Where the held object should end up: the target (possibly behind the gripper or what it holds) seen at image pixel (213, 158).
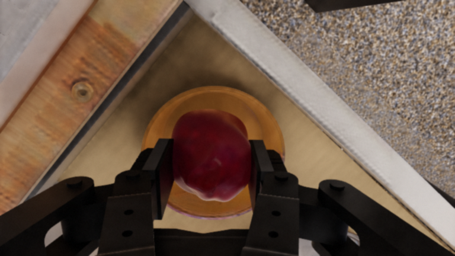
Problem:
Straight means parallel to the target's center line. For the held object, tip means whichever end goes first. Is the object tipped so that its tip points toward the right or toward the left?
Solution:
Its tip points toward the left.
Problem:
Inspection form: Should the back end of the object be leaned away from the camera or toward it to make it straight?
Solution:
The back end should be leaned 6° toward the camera.
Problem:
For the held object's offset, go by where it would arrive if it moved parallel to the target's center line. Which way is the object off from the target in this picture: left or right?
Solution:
left
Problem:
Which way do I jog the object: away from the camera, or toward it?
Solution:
away
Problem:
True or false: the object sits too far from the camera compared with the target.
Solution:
False
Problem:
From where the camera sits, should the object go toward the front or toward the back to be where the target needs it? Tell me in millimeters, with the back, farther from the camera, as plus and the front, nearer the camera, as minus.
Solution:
+12 mm
